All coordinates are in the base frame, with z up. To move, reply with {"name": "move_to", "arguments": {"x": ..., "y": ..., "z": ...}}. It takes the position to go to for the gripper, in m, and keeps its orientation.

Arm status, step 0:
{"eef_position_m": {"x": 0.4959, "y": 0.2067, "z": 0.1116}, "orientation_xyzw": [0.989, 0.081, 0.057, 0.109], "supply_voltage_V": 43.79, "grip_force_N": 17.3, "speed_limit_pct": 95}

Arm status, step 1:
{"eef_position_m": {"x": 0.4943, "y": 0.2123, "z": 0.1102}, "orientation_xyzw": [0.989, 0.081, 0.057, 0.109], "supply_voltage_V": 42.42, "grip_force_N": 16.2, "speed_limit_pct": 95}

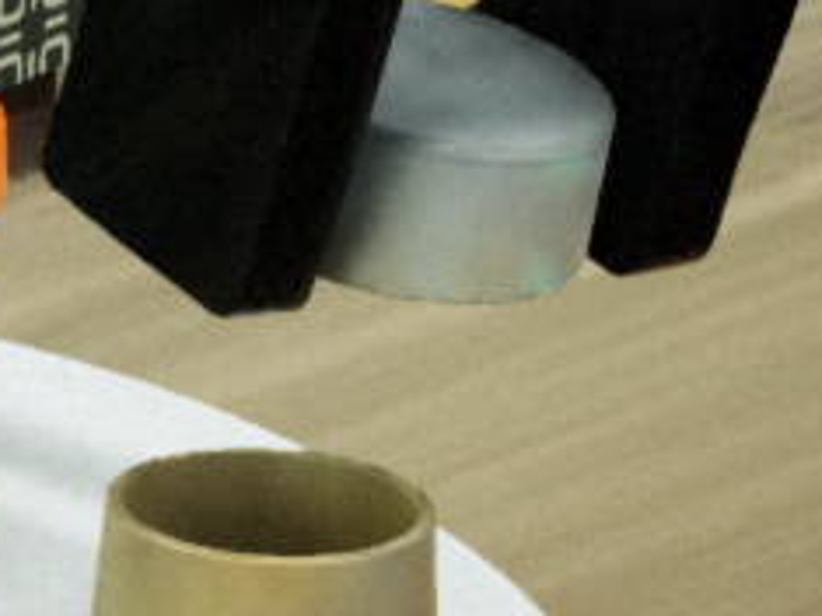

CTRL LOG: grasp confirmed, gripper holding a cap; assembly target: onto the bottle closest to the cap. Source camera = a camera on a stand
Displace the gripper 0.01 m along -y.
{"name": "move_to", "arguments": {"x": 0.4943, "y": 0.2023, "z": 0.1102}}
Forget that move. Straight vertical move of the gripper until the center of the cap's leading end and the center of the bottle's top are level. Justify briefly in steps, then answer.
Now at {"x": 0.4943, "y": 0.2123, "z": 0.1102}
Move by {"x": 0.0000, "y": 0.0000, "z": -0.0181}
x: 0.4943 + 0.0000 = 0.4943
y: 0.2123 + 0.0000 = 0.2123
z: 0.1102 - 0.0181 = 0.0921
Final answer: {"name": "move_to", "arguments": {"x": 0.4943, "y": 0.2123, "z": 0.0921}}
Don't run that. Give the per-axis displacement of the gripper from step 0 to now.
{"x": -0.0016, "y": 0.0056, "z": -0.0014}
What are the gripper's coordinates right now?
{"x": 0.4943, "y": 0.2123, "z": 0.1102}
